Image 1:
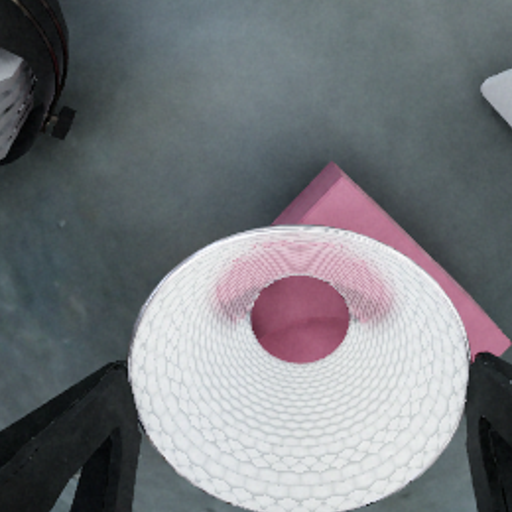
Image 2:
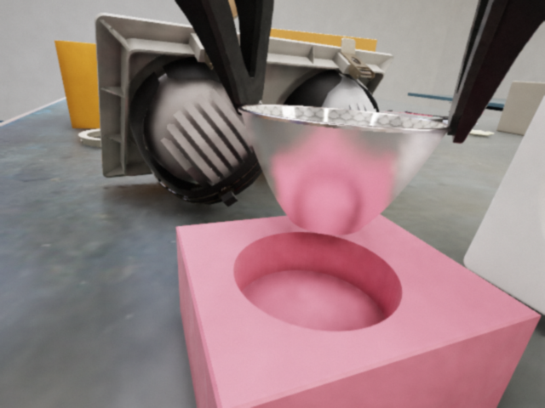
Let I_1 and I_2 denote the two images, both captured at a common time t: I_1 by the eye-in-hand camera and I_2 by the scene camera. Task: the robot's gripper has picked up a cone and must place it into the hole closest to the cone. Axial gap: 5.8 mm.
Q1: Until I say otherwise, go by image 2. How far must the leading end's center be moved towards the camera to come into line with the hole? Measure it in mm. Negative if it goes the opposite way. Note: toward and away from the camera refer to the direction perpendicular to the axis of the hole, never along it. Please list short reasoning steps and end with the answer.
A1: Image 2: leading end at [325, 218], hole at [315, 270]
Image 1: leading end at [299, 320], hole at [321, 391]
Let g be the gap along the axis, d the offset away from image 2's camera, and s the offset to the right in image 2
s ≈ 0.7 mm
In image 2 it looks 20.8 mm out along the axis: 0.84 g + 0.54 d = 20.8
In image 1 it looks -20.5 mm out along the axis: 0.57 g - 0.81 d - 0.14 s = -20.5
Solving: g = 5.9 mm, d = 29.3 mm
Answer: +29.3

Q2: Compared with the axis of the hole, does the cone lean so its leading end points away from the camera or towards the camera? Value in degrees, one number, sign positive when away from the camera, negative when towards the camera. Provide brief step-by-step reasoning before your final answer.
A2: Leading end at [325, 218]
30 mm back along its center line: [335, 144]
If it were straight, that would be at [335, 145]
The difference has a component of 0.6 px away from the camera
At about 0.52 px/mm, that's 0.6 / 0.52 = 1.2 mm
Its tail end leans asin(1.2 / 30) = 2° that way, so its leading end points towards the camera
Answer: -2
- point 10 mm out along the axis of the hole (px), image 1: [322, 409]
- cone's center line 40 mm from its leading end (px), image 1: [299, 398]
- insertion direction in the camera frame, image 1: [-0.06, -0.23, 0.97]
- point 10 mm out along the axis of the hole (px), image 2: [319, 243]
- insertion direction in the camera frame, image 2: [-0.07, 0.92, 0.38]
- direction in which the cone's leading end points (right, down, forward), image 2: [-0.07, 0.94, 0.35]
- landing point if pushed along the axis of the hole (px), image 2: [323, 231]
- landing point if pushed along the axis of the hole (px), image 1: [299, 312]

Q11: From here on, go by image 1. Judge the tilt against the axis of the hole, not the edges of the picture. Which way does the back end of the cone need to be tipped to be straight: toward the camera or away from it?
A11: The back end needs to be tipped away from the camera.

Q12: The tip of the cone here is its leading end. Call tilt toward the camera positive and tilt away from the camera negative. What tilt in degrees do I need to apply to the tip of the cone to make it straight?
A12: +2°
